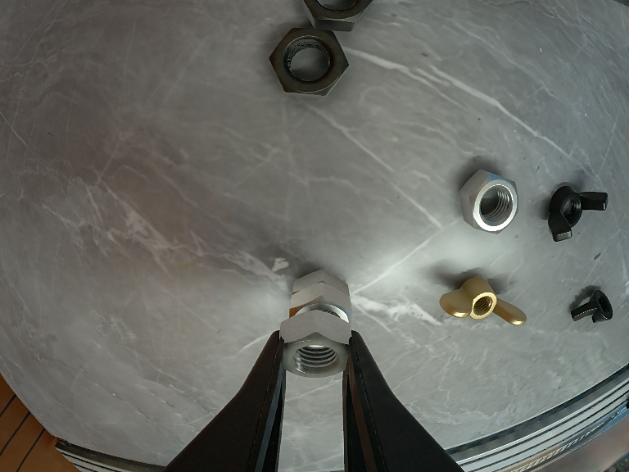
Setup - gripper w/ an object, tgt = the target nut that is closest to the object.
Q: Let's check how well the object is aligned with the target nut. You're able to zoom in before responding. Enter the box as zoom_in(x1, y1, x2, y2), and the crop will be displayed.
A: zoom_in(240, 260, 390, 410)
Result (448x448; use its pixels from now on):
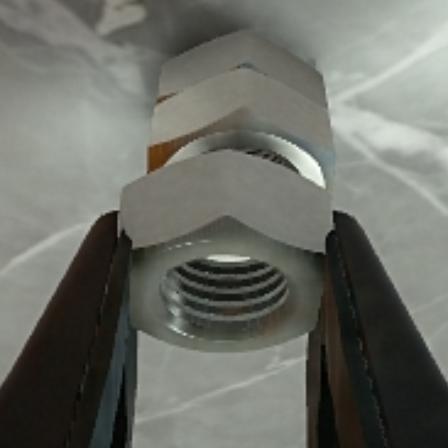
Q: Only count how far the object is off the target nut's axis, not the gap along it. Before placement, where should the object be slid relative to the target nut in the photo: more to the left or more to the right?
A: It should be slid more to the right.
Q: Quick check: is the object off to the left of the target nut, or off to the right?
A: It's off to the left.
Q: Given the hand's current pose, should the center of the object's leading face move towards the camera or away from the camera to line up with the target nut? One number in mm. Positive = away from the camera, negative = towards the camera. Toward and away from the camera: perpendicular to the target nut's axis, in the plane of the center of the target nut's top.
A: 2
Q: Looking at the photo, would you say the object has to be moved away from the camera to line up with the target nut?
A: Yes
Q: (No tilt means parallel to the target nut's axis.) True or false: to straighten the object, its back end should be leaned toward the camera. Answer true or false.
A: true
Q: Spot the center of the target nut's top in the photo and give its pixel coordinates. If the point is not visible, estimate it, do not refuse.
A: (239, 201)
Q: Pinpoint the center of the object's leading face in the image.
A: (225, 219)
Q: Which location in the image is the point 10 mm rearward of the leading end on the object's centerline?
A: (224, 287)
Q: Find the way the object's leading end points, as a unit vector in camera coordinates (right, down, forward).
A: [0.01, -0.53, 0.85]
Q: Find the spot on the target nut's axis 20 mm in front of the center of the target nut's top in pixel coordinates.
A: (239, 313)
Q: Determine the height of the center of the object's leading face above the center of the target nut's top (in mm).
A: 7 mm
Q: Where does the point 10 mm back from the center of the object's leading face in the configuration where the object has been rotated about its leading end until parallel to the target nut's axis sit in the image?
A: (223, 276)
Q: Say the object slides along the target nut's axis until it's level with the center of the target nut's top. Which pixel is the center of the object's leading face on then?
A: (225, 186)
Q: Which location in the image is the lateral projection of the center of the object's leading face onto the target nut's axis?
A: (239, 235)
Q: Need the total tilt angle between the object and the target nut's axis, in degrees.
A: 11°
